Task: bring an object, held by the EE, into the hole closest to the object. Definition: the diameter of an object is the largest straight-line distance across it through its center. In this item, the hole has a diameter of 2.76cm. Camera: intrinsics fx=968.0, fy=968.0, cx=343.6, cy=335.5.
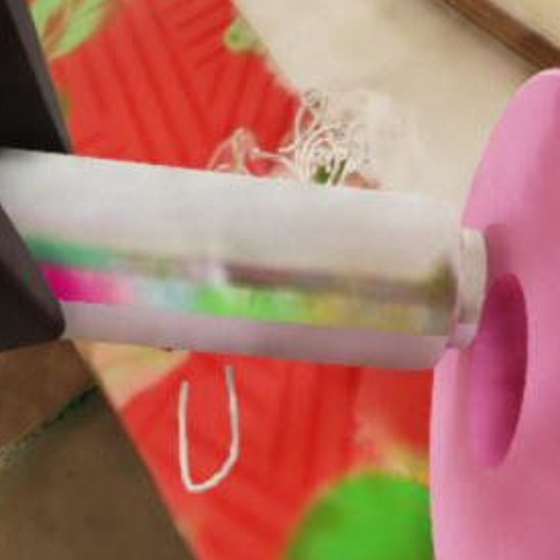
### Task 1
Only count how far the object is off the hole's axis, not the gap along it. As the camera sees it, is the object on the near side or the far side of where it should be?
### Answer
the far side

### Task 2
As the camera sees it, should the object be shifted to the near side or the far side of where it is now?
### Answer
the near side

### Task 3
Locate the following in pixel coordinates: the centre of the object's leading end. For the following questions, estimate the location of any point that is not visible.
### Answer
(470, 289)

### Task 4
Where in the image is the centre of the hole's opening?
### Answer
(495, 371)

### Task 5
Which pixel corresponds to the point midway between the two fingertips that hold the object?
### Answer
(34, 259)

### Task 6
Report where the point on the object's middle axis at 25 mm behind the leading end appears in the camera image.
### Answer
(302, 272)

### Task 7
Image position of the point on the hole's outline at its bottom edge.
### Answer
(484, 470)

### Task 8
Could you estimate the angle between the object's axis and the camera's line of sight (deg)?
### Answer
76.4

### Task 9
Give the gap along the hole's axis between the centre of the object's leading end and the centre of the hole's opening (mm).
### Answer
2.3

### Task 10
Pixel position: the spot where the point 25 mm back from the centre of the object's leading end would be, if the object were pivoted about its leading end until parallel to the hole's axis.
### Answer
(302, 270)

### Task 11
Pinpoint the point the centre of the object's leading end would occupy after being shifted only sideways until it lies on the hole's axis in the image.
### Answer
(479, 369)

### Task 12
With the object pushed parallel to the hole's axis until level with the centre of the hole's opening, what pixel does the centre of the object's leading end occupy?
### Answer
(484, 291)
